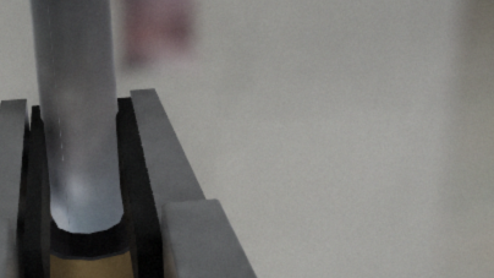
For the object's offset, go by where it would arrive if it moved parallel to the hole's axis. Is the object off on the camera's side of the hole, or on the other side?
the other side
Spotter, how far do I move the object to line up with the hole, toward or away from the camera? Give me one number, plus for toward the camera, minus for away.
+4 mm
